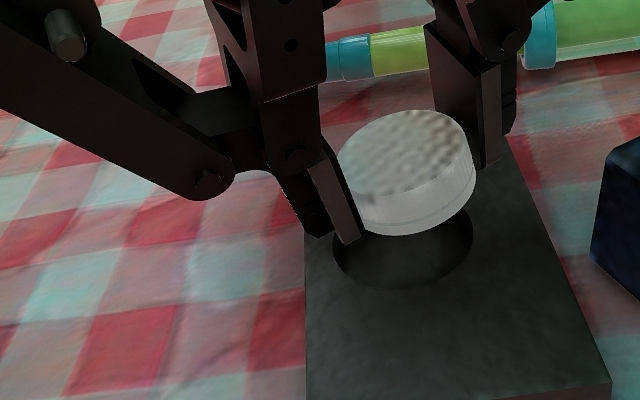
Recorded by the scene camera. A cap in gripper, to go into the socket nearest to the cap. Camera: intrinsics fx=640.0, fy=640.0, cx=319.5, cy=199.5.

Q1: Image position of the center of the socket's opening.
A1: x=401, y=235
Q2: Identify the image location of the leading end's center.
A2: x=409, y=187
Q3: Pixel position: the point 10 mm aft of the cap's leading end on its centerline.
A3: x=400, y=159
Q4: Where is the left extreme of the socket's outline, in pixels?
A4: x=332, y=247
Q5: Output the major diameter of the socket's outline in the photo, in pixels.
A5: 142 px
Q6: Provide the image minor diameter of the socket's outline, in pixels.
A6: 99 px
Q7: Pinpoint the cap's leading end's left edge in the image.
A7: x=347, y=204
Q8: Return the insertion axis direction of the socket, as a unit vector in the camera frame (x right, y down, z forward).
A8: [0.22, 0.74, 0.64]
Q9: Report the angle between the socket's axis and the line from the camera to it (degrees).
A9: 46 degrees
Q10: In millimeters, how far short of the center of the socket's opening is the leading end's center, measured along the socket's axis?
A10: 15 mm
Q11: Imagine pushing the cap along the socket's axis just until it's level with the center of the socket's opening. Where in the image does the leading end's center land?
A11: x=416, y=225
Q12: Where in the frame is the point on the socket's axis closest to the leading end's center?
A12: x=393, y=197
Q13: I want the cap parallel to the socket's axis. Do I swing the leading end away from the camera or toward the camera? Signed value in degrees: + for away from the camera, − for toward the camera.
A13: -1
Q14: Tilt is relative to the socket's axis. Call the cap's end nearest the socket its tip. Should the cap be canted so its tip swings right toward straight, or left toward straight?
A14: Left
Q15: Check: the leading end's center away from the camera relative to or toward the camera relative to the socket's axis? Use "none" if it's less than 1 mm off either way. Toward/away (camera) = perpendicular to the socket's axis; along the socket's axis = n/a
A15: away
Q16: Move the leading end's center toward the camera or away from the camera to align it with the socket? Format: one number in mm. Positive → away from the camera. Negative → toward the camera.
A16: -3
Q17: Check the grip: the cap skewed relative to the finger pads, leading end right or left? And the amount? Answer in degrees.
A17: 0 degrees
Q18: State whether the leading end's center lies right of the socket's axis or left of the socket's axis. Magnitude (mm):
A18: right, 5 mm
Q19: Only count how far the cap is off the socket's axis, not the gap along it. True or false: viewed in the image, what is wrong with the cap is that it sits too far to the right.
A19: True
